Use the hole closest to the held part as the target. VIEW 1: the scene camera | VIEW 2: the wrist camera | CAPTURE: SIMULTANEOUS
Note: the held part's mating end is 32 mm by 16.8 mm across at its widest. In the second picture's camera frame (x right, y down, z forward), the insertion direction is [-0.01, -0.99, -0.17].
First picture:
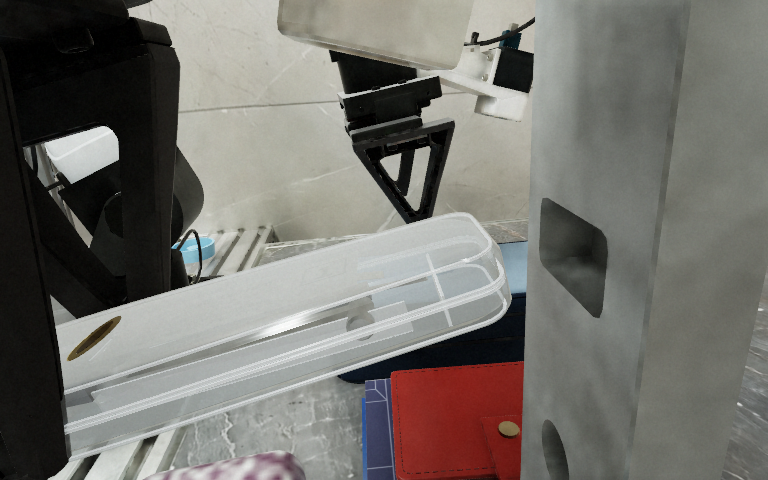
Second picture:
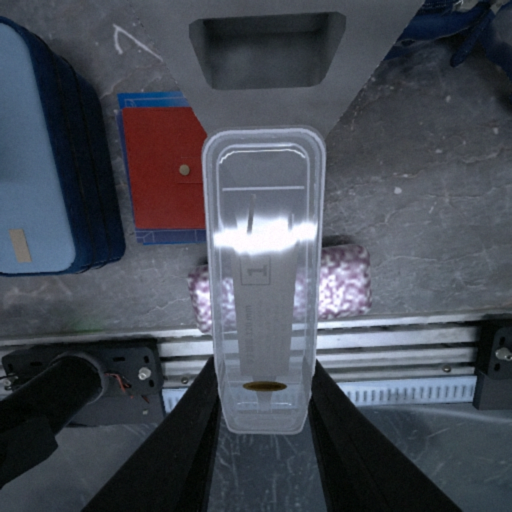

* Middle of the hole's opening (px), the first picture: x=567, y=250
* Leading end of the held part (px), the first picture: x=493, y=254
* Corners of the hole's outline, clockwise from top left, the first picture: x=541, y=193, x=609, y=235, x=601, y=324, x=538, y=261
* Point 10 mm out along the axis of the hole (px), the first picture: x=522, y=254
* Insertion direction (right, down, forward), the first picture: [1.00, -0.08, 0.01]
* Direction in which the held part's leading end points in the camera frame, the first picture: [0.96, -0.29, -0.06]
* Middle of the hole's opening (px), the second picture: x=265, y=59
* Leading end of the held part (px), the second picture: x=262, y=132
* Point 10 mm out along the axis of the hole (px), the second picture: x=265, y=105
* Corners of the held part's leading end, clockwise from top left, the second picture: x=204, y=124, x=322, y=120, x=305, y=138, x=219, y=140
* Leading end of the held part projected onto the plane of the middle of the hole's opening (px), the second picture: x=262, y=59
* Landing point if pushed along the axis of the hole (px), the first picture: x=565, y=249
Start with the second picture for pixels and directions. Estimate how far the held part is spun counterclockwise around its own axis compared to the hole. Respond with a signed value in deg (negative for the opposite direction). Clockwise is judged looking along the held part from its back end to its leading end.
0
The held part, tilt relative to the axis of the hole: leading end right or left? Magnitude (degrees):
0°
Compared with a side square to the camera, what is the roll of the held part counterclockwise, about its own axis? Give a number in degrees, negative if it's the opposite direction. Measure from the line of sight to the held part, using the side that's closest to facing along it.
-1
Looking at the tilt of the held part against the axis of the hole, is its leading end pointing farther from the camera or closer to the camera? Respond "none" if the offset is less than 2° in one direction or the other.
Closer
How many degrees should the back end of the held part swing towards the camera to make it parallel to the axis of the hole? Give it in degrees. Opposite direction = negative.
13
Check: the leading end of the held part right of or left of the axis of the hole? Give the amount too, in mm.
1 mm left
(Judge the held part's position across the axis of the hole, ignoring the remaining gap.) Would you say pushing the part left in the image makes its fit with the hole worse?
Yes
